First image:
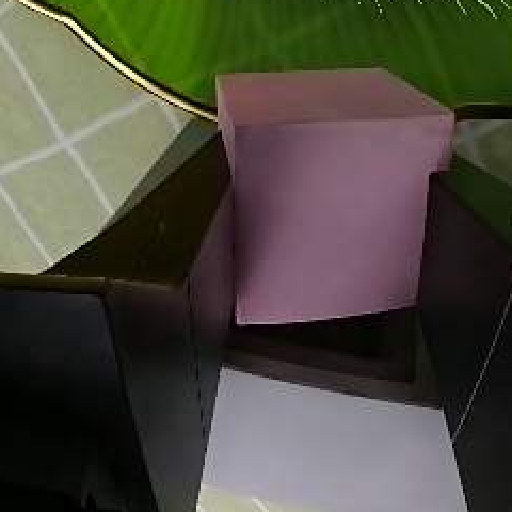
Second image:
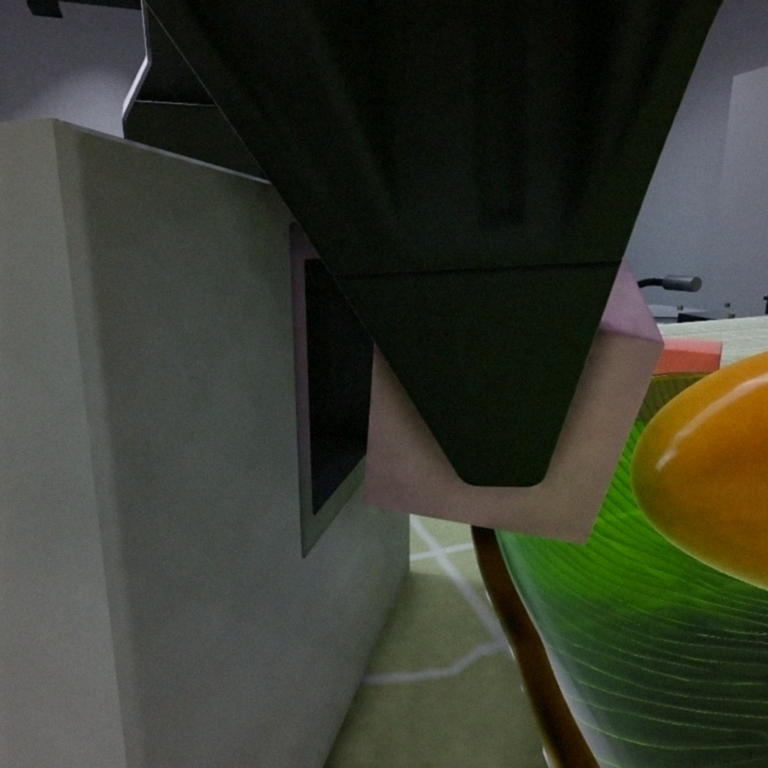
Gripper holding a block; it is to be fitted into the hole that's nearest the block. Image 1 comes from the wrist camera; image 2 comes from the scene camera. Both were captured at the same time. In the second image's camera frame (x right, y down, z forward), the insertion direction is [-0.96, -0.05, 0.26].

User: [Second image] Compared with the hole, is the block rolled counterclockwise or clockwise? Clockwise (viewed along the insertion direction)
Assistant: Counterclockwise
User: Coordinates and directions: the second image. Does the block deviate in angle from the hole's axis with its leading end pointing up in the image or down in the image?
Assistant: Up
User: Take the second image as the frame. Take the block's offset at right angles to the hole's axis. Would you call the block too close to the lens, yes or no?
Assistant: Yes
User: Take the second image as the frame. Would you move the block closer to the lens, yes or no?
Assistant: No
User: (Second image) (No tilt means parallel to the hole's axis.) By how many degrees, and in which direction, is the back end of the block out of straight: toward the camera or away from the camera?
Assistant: 9°, away from the camera
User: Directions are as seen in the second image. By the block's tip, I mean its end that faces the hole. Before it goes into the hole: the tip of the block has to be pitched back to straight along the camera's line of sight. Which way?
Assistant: Away from the lens
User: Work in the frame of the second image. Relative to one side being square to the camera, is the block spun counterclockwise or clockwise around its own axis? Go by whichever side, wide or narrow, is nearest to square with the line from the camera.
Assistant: Counterclockwise
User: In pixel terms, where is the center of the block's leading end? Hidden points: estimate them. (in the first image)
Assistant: (316, 267)
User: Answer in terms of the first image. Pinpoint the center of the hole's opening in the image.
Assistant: (312, 280)
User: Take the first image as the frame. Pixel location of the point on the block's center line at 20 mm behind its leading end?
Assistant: (319, 167)
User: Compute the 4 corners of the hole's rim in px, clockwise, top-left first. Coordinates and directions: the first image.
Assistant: (249, 215), (401, 244), (392, 363), (199, 322)
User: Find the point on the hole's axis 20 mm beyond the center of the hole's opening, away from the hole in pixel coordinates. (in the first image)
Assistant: (327, 196)
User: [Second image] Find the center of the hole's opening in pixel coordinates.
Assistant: (349, 370)
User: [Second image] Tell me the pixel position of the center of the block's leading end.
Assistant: (384, 353)
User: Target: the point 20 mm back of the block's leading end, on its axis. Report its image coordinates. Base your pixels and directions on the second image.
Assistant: (511, 373)
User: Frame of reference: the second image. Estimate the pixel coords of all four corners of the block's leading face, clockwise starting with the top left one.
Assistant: (409, 216), (392, 388), (357, 505), (372, 295)
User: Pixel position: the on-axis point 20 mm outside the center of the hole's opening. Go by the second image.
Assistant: (472, 375)
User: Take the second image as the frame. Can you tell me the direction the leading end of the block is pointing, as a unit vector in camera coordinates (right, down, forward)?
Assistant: [-0.98, -0.15, 0.10]
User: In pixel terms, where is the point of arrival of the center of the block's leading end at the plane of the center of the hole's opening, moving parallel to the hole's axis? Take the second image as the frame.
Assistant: (348, 352)
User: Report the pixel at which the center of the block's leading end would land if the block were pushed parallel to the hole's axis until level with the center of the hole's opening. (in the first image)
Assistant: (312, 291)
